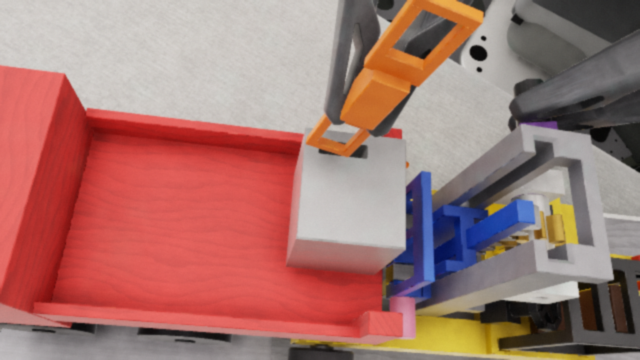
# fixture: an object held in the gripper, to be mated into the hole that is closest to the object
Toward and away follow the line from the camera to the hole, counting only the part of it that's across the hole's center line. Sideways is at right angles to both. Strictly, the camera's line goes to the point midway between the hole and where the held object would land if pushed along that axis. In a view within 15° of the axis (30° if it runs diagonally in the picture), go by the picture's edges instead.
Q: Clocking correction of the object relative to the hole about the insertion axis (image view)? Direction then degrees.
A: CCW 6 deg
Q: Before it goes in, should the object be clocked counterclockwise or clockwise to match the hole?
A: counterclockwise
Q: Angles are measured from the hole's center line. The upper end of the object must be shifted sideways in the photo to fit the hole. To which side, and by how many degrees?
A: Left, 11°
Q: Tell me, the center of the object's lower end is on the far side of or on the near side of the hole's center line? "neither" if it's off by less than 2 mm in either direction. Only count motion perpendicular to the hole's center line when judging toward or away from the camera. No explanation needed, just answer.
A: Near side
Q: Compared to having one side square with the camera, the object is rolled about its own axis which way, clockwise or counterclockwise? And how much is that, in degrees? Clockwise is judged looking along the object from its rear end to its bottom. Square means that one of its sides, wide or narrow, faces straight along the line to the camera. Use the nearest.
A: 27° counterclockwise
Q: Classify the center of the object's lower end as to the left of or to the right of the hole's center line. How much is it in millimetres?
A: 5.1 mm left
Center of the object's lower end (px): [327, 147]
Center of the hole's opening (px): [343, 149]
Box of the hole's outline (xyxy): [318, 139, 367, 159]
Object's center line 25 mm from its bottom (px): [357, 112]
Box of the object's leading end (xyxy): [305, 136, 349, 158]
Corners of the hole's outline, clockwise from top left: [319, 139], [367, 145], [367, 159], [318, 153]
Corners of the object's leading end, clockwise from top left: [306, 136], [349, 150], [348, 158], [305, 144]
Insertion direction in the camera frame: [-0.14, 0.36, 0.92]
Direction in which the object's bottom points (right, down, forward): [-0.32, 0.33, 0.89]
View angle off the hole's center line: 27°
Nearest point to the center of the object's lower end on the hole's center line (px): [348, 137]
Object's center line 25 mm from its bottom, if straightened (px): [341, 110]
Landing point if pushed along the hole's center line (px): [323, 158]
